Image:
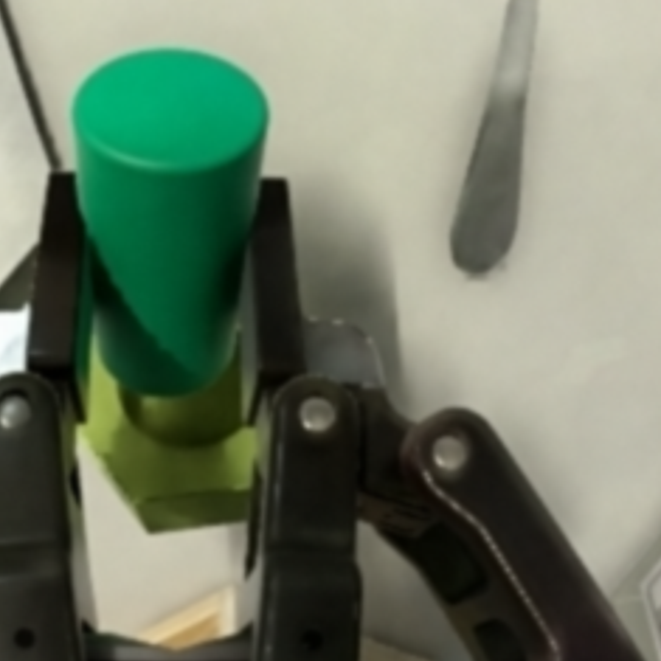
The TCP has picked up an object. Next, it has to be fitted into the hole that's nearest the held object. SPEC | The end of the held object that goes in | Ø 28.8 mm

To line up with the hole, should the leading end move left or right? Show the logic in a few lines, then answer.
Leading end at [164, 339], hole at [190, 378]
Gap along the axis ≈ 15.4 mm
Pushed straight in, it lands at [171, 372]
Its miss has a component of 17.7 px left
Scale that way ≈ 4.46 px/mm
Offset = 17.7 / 4.46 = 4.0 mm
Answer: Right
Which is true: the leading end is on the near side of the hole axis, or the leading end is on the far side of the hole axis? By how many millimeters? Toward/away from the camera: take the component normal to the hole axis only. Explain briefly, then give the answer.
Leading end at [164, 339], hole at [190, 378]
Gap along the axis ≈ 15.4 mm
Pushed straight in, it lands at [171, 372]
Its miss has a component of 9.0 px to the far side
Scale that way ≈ 3.99 px/mm
Offset = 9.0 / 3.99 = 2.3 mm
Answer: Far side, 2.3 mm
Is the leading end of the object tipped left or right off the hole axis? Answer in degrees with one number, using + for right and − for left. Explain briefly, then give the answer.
Leading end at [164, 339]
50 mm back along its center line: [168, 158]
If it were straight, that would be at [135, 177]
The difference has a component of 35.7 px right
At about 6.58 px/mm, that's 35.7 / 6.58 = 5.4 mm
Its back end leans asin(5.4 / 50) = 6° that way, so its leading end points left
Answer: -6
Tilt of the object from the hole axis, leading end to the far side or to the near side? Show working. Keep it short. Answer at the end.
Leading end at [164, 339]
50 mm back along its center line: [168, 158]
If it were straight, that would be at [135, 177]
The difference has a component of 15.2 px to the far side
At about 4.8 px/mm, that's 15.2 / 4.8 = 3.2 mm
Its back end leans asin(3.2 / 50) = 4° that way, so its leading end points to the near side
Answer: Near side
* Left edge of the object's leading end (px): [95, 346]
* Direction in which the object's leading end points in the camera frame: [-0.09, 0.62, 0.78]
